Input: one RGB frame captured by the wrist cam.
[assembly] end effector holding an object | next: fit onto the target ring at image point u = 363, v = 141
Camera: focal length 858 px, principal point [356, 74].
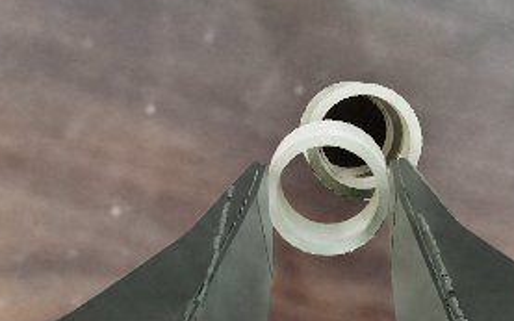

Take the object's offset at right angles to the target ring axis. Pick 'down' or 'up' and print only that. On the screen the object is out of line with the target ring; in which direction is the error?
down

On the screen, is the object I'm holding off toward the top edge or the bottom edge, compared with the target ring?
bottom

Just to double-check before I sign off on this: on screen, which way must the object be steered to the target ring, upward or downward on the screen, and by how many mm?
Upward, 6 mm

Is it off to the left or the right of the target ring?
left

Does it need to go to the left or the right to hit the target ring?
right

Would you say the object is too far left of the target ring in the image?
Yes

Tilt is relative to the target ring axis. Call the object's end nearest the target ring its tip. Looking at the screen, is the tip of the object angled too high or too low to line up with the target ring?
Too high

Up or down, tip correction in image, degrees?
Down 10°

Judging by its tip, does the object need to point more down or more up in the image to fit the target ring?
down
